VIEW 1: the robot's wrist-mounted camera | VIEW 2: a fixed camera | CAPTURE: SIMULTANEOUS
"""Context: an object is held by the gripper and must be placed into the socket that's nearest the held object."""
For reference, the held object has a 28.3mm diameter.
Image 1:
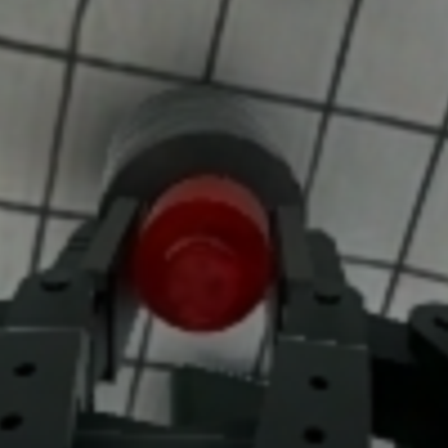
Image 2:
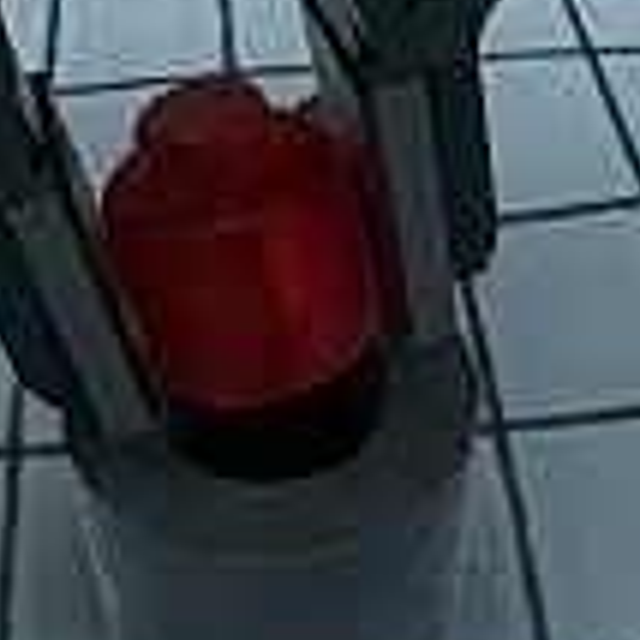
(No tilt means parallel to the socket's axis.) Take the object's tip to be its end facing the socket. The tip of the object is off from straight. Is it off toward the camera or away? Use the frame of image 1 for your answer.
away

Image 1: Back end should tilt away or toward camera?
away

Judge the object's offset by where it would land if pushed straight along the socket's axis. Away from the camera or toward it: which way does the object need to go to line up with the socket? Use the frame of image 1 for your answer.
away

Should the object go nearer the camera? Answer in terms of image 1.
No

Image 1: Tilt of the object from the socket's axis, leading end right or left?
right

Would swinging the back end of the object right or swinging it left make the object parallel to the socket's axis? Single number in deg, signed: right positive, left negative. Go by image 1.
+6
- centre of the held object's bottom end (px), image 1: (208, 235)
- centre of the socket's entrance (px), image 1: (203, 231)
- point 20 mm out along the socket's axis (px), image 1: (210, 274)
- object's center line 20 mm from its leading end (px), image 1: (201, 265)
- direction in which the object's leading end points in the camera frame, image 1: [0.00, -0.09, 1.00]
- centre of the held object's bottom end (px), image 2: (263, 326)
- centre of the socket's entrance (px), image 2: (269, 386)
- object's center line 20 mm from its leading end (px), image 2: (220, 186)
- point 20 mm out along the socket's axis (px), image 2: (260, 265)
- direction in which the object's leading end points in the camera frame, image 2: [0.31, 0.72, 0.62]
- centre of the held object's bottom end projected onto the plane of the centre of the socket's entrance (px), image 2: (266, 369)
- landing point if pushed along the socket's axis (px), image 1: (205, 221)

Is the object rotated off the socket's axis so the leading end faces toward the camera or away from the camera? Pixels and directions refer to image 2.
toward
